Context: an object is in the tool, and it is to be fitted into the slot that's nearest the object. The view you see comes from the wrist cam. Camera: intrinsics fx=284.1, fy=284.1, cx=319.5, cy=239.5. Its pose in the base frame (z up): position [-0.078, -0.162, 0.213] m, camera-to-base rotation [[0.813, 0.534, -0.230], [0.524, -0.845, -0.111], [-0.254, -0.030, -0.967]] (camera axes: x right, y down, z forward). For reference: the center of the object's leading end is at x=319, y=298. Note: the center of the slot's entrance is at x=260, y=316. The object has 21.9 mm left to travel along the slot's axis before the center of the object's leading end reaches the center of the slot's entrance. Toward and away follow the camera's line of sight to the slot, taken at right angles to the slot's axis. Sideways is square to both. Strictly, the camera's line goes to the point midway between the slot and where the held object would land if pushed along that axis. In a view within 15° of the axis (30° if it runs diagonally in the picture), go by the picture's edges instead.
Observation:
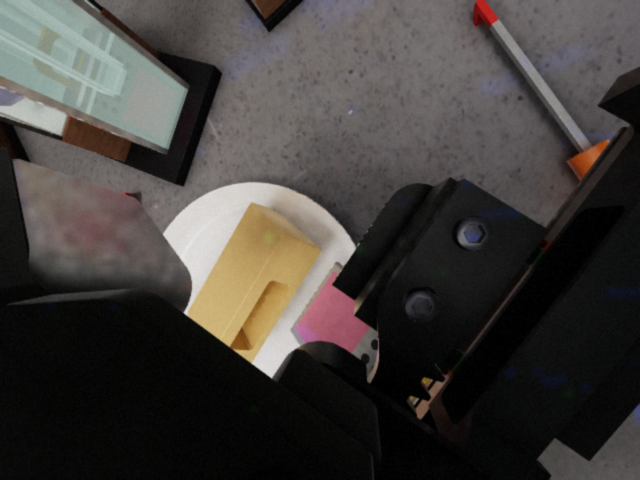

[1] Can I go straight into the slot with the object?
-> Not yet. Move the object 34.5 mm to the left and 4.1 mm away from the viewer. Then slide it straight in.
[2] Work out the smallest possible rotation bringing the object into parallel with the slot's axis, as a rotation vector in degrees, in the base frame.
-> [-1, 0, 1]
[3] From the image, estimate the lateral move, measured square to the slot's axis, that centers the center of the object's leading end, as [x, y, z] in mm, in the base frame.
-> [-7.0, -32.3, 10.6]
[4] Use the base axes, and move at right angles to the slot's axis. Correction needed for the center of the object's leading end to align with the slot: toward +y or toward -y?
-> -y
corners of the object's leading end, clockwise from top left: x=334, y=259, x=351, y=267, x=306, y=333, x=287, y=330
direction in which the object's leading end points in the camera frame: [-0.53, -0.45, 0.72]
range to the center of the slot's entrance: 18.8 cm
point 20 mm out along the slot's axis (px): x=273, y=338
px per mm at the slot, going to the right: 1.7
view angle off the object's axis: 52 deg
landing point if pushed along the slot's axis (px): x=301, y=278
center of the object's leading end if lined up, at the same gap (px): x=275, y=340
